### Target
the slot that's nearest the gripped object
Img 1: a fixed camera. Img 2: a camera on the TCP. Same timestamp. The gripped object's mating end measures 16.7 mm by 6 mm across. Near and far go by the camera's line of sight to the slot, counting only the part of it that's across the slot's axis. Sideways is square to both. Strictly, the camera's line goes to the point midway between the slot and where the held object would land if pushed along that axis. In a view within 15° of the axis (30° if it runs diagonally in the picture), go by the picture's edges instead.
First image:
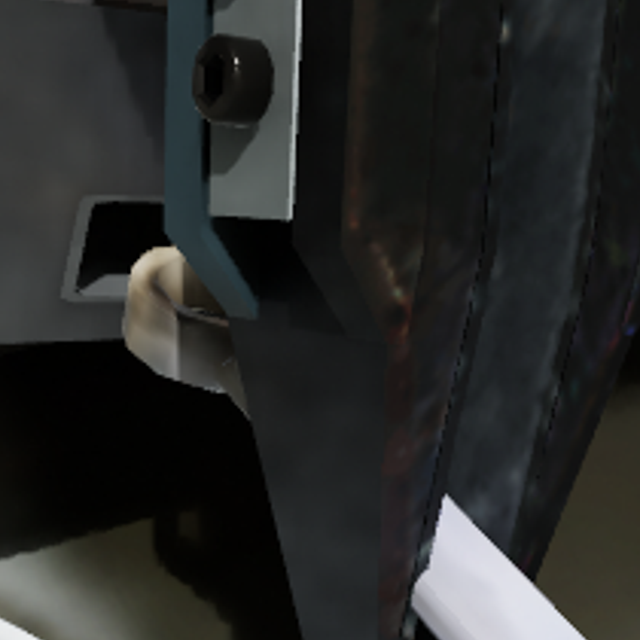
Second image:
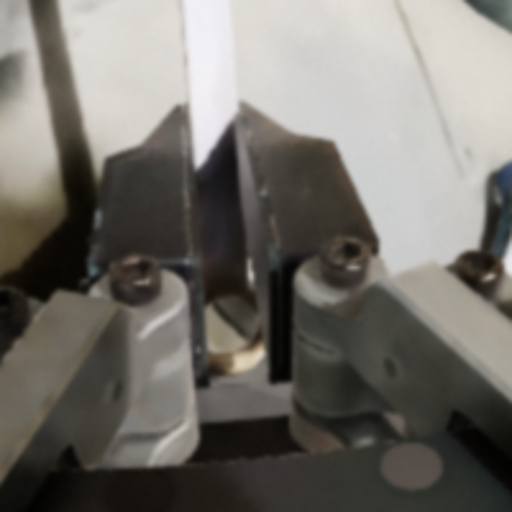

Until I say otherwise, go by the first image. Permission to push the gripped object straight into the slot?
Not yet. Roll the gripped object 3° clockwise, as seen from its tail end. Move the gripped object 1.6 mm right. Then push it straight in.
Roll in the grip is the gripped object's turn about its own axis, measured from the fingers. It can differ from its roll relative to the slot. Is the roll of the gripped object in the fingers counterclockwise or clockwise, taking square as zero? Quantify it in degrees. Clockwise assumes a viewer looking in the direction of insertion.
4° counterclockwise
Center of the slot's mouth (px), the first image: [182, 251]
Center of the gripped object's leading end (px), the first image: [177, 271]
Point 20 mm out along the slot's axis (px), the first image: [293, 368]
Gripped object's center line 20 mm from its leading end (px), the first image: [284, 387]
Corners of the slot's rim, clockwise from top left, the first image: [92, 200], [285, 206], [259, 294], [72, 298]
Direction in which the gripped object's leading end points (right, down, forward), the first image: [-0.51, -0.62, 0.60]
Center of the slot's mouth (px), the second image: [226, 375]
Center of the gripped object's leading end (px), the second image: [227, 370]
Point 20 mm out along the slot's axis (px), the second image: [219, 265]
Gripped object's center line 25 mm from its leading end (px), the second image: [219, 232]
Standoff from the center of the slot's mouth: 0.3 mm
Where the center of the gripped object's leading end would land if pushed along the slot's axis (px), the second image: [227, 372]
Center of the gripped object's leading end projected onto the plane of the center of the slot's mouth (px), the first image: [175, 269]
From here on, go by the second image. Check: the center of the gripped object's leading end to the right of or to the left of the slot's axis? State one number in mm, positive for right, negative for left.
0.1
